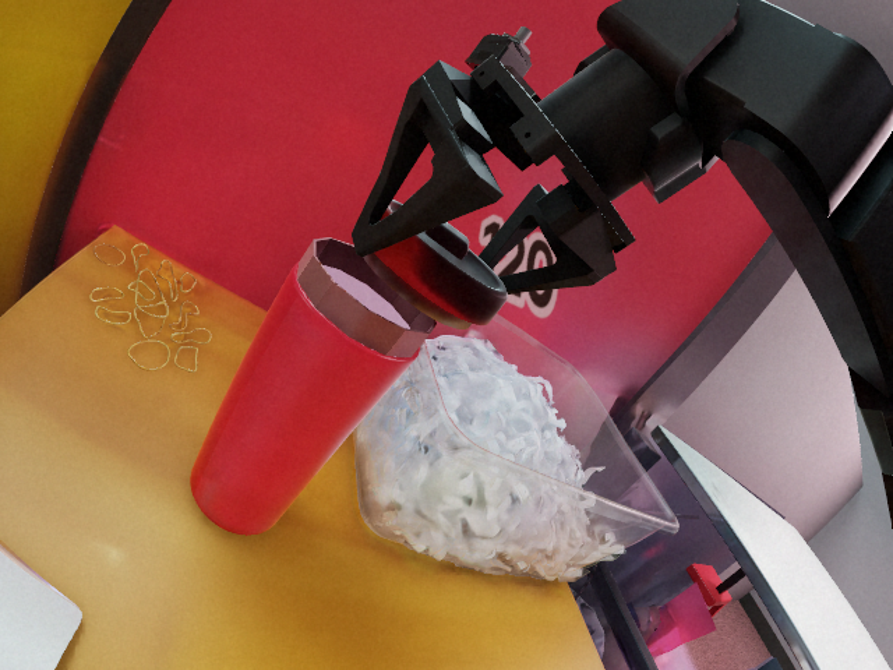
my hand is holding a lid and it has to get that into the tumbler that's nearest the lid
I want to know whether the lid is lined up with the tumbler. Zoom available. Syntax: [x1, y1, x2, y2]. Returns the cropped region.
[220, 100, 550, 430]
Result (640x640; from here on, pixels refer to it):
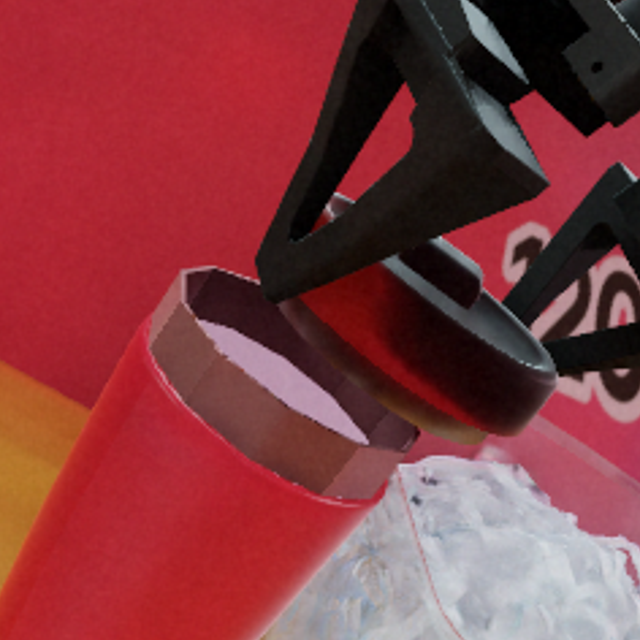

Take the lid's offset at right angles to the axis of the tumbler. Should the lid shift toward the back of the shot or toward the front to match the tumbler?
Toward the front
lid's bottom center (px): (380, 356)
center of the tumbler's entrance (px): (302, 354)
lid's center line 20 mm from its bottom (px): (425, 299)
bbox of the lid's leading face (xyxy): [270, 277, 484, 445]
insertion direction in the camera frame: [-0.61, 0.73, 0.30]
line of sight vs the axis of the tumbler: 72.1°
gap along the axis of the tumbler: 10 mm
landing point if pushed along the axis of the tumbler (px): (360, 383)
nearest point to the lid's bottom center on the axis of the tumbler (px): (323, 325)
